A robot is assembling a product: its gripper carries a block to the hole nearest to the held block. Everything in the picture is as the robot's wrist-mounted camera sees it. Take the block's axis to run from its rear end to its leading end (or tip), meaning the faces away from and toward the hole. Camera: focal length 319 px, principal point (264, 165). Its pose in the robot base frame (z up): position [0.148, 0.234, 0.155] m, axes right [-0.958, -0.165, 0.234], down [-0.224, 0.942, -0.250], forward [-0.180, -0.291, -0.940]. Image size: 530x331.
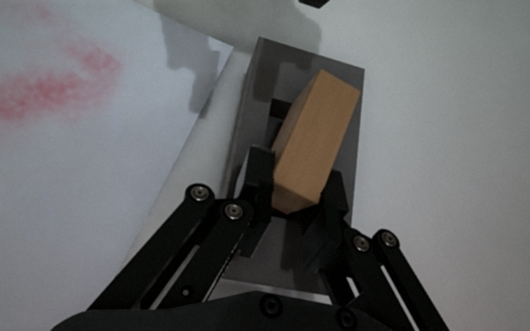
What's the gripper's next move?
Twist the block 14.4° counterclockwise, as seen from its rear end. Then push it straight in.

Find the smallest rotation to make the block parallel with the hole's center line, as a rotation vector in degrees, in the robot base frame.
[0, 1, 0]

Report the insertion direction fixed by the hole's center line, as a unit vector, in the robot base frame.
[0.00, 0.00, -1.00]

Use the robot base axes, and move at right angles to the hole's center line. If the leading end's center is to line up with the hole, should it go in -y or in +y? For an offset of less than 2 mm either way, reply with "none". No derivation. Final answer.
none

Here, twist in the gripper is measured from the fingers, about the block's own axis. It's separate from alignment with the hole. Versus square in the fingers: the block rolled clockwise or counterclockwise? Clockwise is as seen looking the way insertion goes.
clockwise

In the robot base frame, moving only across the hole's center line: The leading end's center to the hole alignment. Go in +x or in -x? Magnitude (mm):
0 mm

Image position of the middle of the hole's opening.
(287, 157)

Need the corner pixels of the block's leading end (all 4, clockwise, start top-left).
(292, 103), (325, 122), (287, 214), (249, 195)

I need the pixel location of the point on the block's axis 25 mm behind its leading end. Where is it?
(314, 136)

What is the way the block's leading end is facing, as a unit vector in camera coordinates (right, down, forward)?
[-0.25, 0.25, 0.94]

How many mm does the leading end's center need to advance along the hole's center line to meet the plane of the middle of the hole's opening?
1 mm

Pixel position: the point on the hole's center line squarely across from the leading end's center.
(288, 156)

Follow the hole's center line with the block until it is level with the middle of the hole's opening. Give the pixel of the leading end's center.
(289, 157)

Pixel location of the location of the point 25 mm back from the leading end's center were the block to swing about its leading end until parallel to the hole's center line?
(312, 136)
